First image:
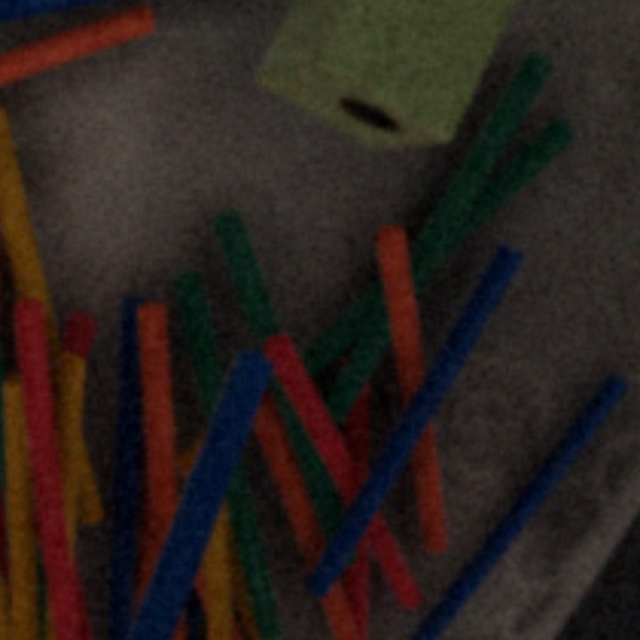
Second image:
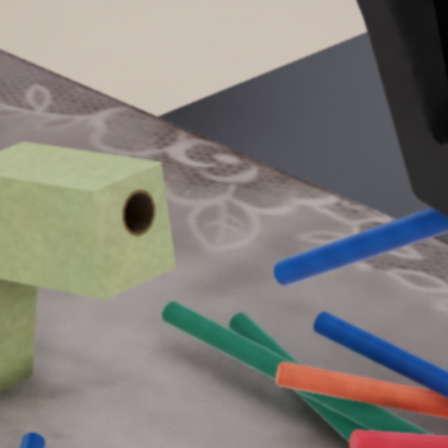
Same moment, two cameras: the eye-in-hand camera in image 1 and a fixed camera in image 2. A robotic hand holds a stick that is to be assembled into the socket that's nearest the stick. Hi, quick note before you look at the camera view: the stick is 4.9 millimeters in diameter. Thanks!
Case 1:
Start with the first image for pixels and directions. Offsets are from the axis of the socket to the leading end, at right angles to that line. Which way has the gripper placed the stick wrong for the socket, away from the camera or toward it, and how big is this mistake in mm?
Away from the camera, 9.5 mm.
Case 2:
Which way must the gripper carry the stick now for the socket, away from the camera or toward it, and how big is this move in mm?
Toward the camera, 9.5 mm.
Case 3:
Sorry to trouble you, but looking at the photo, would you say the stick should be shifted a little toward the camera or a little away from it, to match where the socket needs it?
toward
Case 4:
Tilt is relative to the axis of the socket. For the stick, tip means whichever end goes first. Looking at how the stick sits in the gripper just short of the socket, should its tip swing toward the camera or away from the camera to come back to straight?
Its tip should swing 22° toward the camera.
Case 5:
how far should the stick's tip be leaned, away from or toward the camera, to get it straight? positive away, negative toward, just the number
-22°
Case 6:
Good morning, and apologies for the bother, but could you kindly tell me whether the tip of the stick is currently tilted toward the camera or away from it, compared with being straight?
Away
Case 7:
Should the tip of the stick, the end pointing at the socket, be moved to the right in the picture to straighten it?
Yes
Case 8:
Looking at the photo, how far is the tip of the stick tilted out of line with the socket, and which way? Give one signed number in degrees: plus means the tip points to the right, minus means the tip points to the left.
-4°
